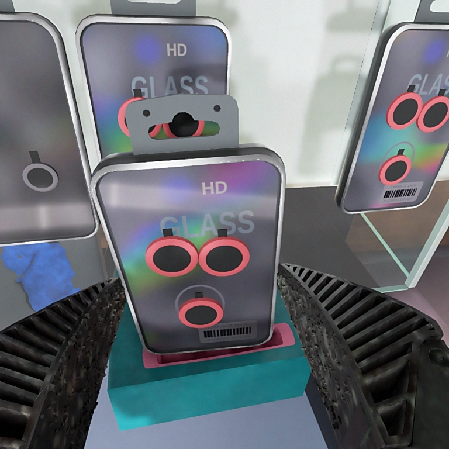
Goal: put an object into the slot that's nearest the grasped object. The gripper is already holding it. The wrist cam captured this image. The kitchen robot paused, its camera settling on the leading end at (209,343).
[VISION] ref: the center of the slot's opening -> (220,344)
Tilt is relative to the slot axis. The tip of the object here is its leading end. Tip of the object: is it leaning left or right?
Right.
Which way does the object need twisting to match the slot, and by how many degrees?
Counterclockwise, 7°
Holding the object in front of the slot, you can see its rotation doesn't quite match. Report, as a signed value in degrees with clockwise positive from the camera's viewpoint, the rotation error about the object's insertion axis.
+7 degrees
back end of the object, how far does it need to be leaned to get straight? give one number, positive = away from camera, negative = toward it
+2°
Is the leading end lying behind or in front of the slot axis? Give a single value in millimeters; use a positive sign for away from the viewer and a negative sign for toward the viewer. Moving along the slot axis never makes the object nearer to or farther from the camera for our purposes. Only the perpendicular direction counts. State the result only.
-1.3
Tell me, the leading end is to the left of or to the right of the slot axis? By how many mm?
Left, 5.2 mm
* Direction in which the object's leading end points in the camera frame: [0.04, 0.78, 0.63]
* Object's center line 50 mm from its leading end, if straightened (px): (210,259)
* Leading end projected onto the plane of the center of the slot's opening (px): (208,346)
